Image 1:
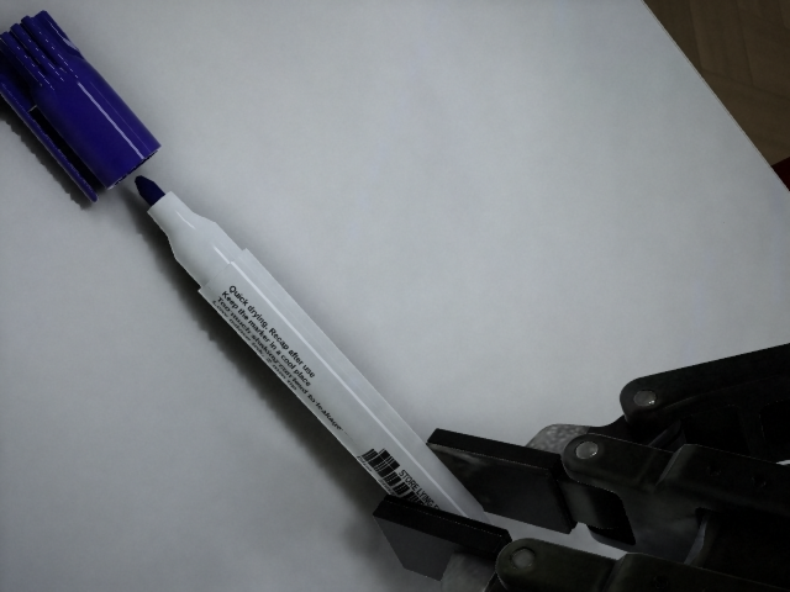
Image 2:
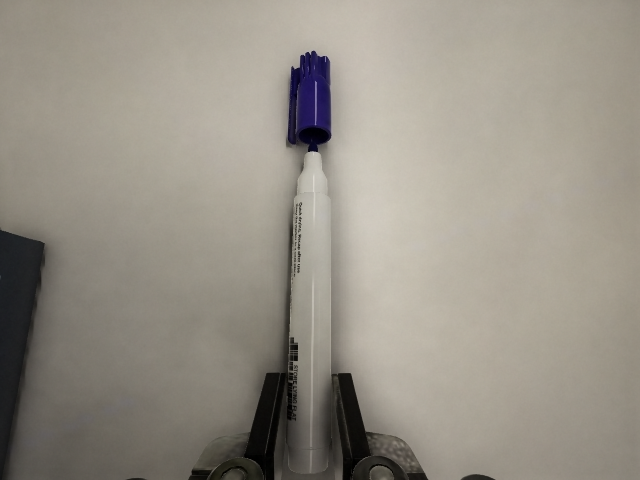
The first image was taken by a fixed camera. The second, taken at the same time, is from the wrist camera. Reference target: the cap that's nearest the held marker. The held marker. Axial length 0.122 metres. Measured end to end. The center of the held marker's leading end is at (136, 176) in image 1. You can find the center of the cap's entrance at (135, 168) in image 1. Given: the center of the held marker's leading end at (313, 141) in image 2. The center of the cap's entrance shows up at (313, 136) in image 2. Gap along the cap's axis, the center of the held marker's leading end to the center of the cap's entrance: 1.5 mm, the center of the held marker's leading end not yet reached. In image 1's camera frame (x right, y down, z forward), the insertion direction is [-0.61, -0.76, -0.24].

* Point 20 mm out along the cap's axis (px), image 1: (194, 236)
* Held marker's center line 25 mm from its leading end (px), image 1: (211, 258)
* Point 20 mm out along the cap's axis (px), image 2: (313, 178)
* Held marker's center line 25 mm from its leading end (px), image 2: (312, 192)
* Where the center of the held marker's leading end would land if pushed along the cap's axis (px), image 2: (313, 138)
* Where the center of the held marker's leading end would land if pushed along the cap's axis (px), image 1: (131, 171)
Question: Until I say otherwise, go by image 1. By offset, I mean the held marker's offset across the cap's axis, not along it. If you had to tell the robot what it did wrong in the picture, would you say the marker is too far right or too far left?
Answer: I'd say it's too far left.
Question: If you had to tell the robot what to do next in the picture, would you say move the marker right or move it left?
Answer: I'd say move it right.
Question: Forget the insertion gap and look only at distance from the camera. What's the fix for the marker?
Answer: Move it toward the camera.
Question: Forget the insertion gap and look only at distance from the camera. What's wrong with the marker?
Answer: Too far from the camera.
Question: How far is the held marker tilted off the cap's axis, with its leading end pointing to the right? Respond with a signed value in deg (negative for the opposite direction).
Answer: -2
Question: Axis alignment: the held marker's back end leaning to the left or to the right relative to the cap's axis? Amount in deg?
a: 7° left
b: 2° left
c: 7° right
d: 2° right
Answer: d
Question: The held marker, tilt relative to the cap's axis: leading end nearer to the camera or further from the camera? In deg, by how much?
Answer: Further, 5°
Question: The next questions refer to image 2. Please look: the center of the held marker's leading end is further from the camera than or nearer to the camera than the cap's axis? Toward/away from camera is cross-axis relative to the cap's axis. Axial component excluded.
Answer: Further
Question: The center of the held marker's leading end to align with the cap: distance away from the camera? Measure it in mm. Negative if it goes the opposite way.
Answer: -2.0
